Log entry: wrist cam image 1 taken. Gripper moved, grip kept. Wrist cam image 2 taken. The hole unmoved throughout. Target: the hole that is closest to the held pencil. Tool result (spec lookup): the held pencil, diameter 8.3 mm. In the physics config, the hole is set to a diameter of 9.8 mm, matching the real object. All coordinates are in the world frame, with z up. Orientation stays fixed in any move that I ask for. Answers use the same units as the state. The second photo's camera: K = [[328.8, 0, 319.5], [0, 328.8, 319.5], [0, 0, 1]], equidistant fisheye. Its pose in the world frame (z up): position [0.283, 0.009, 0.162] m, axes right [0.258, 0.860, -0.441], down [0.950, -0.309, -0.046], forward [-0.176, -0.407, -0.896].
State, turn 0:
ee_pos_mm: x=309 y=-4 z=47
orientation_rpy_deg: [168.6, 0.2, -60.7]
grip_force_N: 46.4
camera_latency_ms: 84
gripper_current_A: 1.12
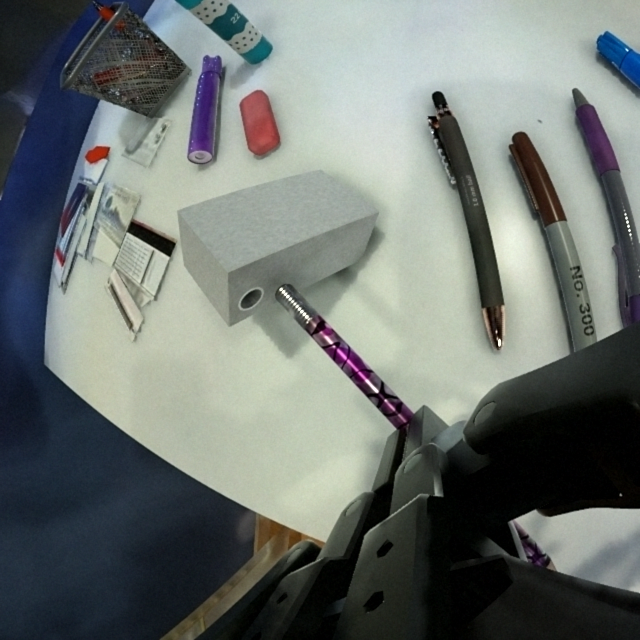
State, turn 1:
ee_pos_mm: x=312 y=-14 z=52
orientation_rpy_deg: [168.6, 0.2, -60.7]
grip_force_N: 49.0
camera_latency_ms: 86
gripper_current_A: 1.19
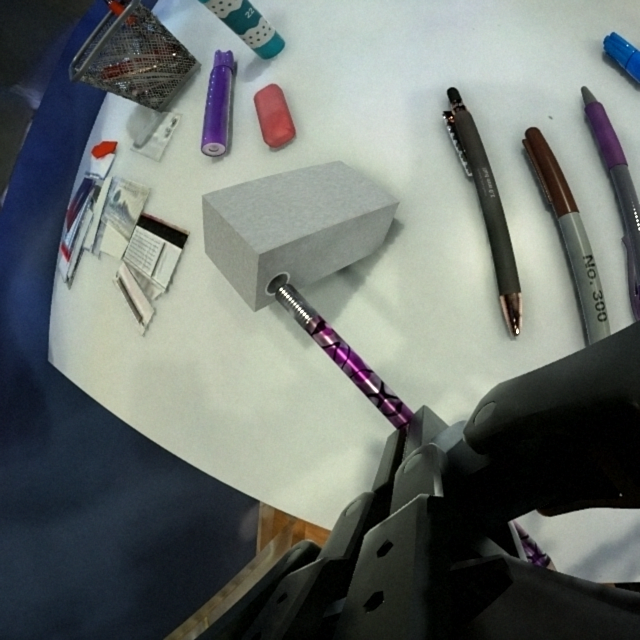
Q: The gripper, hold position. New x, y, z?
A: x=312 y=-14 z=52
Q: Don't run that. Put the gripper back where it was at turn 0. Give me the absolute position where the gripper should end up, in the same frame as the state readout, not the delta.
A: x=309 y=-4 z=47
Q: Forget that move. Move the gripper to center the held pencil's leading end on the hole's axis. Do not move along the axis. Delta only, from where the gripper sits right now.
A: x=-1 y=1 z=3
